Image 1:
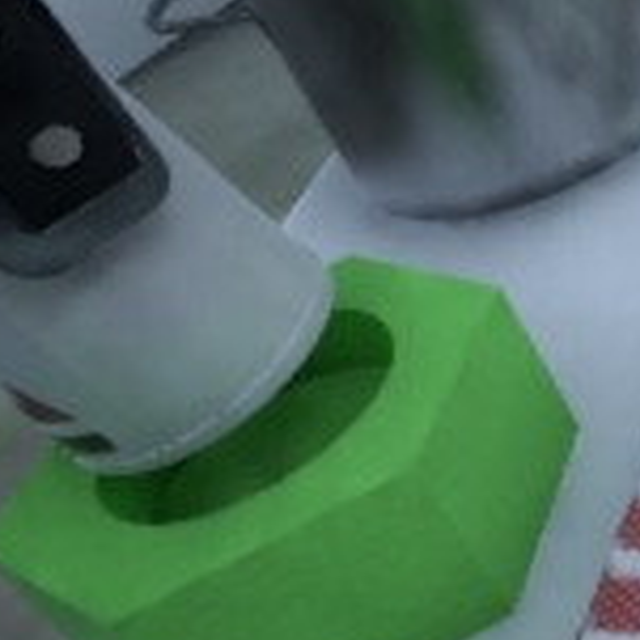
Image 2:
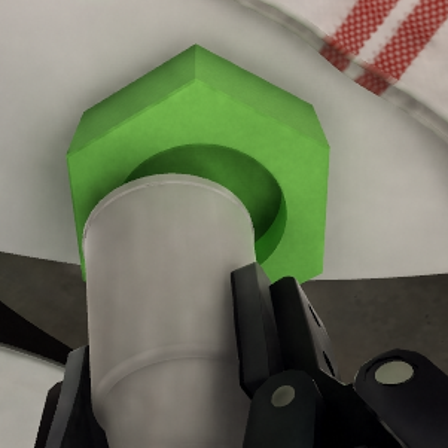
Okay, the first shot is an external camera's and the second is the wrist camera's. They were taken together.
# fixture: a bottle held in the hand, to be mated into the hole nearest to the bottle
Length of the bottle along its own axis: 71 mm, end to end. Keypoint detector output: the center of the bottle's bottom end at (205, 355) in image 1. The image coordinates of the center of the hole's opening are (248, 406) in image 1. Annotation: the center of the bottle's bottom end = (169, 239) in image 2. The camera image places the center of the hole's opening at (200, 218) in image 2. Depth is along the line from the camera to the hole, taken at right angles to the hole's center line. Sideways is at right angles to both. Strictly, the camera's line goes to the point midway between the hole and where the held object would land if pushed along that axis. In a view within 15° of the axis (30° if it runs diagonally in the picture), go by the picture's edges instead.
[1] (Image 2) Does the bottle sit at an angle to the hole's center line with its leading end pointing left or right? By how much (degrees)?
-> 5° left

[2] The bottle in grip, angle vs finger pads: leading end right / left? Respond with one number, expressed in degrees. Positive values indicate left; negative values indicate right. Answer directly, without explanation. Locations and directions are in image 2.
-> 0

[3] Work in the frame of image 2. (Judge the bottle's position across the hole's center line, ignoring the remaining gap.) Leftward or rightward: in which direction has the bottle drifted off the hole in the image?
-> Leftward

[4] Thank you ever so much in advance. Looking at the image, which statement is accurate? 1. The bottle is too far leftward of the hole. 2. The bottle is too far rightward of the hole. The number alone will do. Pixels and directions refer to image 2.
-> 1

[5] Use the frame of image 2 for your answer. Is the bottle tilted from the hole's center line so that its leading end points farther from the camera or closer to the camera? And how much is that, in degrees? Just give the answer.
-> 7° closer

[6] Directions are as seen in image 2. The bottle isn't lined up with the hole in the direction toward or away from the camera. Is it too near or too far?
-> Too far
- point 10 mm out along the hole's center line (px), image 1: (210, 357)
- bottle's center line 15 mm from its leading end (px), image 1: (132, 289)
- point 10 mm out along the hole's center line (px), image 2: (200, 237)
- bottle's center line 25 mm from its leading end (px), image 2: (173, 305)
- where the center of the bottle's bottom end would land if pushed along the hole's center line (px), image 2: (169, 227)
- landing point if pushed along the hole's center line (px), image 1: (229, 387)
